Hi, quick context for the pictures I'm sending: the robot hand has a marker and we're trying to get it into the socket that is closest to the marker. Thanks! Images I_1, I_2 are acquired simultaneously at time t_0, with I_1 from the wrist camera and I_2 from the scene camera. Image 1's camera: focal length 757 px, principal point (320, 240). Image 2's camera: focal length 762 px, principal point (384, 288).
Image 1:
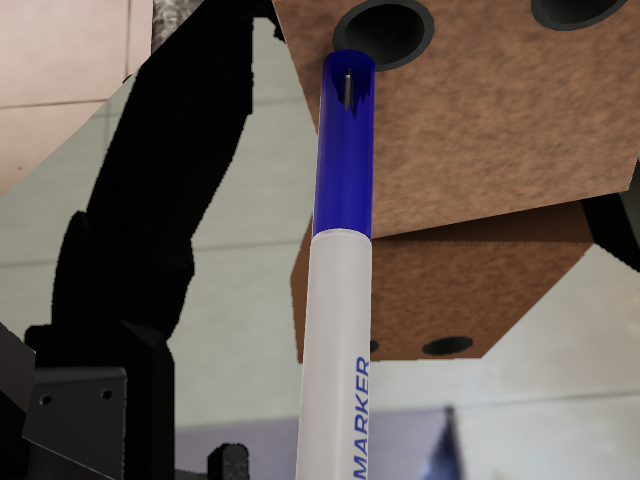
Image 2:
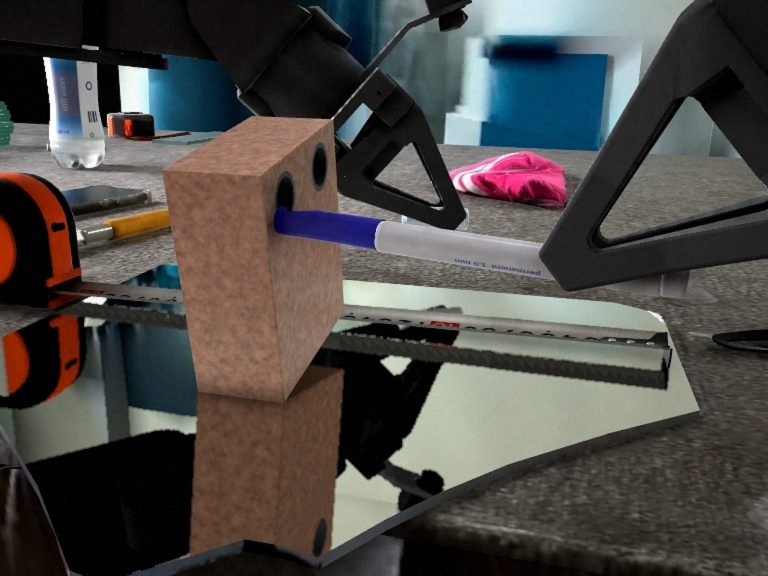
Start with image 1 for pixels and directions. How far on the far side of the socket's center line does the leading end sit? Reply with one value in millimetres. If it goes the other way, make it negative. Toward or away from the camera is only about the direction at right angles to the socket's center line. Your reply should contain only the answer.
5.1
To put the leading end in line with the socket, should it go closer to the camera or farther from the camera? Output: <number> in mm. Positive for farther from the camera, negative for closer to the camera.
-5.1
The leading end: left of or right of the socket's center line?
Left
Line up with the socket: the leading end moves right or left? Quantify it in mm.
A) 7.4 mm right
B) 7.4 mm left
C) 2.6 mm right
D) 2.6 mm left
A
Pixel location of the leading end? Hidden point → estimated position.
(348, 66)
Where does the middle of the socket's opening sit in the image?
(383, 35)
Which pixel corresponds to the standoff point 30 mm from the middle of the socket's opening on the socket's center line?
(409, 167)
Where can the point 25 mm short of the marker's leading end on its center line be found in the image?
(344, 175)
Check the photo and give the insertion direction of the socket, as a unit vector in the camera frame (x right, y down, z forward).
[-0.10, -0.86, 0.50]
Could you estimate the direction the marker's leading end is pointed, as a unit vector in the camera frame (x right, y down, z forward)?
[0.05, -0.88, 0.47]
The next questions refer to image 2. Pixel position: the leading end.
(281, 219)
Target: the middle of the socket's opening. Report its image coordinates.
(285, 198)
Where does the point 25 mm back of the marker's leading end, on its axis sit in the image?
(345, 229)
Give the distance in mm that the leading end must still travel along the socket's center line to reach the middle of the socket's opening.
0.9 mm
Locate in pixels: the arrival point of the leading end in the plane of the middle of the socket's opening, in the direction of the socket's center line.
(278, 219)
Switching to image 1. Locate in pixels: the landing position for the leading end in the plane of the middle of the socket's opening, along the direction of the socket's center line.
(348, 62)
